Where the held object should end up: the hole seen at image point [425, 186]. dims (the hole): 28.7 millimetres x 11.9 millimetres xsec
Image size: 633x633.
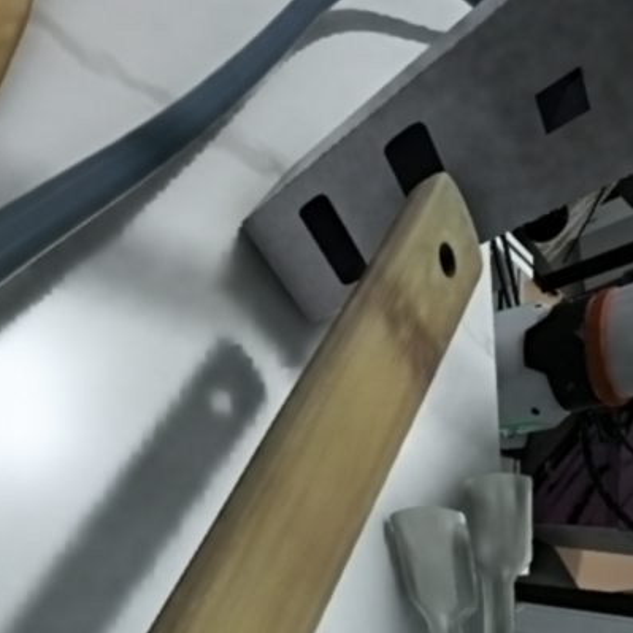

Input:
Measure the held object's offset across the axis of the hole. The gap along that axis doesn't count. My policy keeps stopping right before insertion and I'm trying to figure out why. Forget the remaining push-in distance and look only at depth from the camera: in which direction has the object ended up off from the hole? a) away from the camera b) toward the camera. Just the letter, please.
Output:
b

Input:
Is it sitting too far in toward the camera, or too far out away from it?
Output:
Too far in toward the camera

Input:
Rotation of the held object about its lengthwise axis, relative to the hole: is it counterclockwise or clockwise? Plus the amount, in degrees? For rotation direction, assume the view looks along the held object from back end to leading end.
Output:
2 deg clockwise

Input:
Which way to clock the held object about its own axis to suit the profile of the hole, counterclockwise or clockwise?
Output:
Counterclockwise

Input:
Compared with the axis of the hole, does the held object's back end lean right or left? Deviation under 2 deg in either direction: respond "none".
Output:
none
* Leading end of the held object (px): (453,220)
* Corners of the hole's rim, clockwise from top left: (380,147), (421,116), (468,224), (428,244)
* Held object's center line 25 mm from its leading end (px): (419,282)
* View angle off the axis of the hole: 28 deg
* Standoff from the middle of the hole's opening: 19 mm
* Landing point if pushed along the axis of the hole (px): (475,179)
